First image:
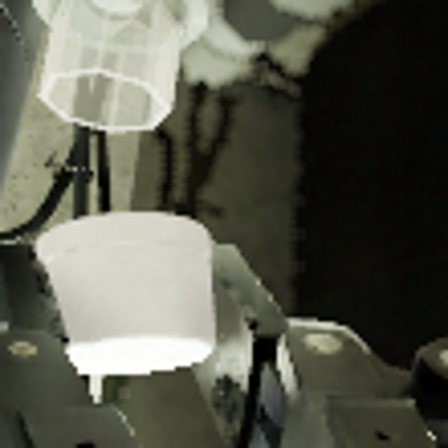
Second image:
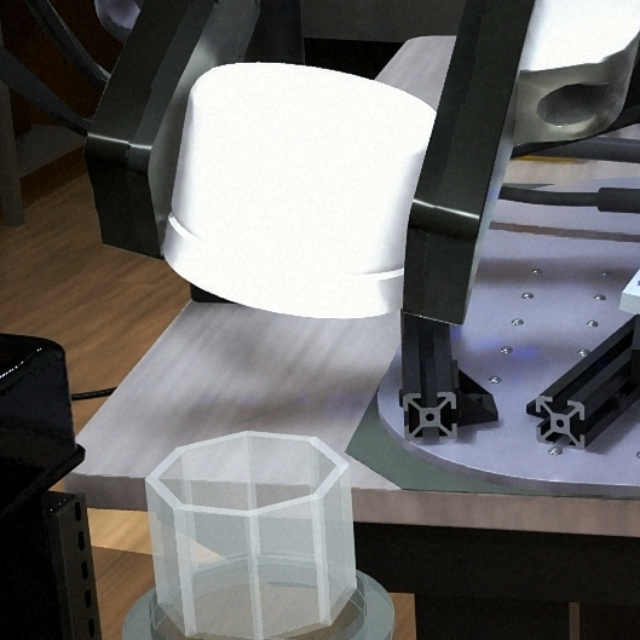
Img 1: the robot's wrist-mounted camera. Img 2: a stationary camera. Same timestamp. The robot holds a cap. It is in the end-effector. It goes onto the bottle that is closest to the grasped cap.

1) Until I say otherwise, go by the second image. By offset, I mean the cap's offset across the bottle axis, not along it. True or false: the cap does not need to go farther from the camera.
False
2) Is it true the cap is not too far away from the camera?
Yes
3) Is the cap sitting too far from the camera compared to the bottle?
No
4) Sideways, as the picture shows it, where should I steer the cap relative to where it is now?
Further left
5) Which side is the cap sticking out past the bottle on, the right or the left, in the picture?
right
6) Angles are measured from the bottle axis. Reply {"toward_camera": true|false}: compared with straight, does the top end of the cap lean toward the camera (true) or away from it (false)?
{"toward_camera": true}
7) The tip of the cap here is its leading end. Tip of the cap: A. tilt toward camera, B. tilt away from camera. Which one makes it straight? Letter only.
A
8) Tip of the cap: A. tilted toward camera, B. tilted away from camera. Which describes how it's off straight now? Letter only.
B
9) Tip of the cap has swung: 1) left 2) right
1
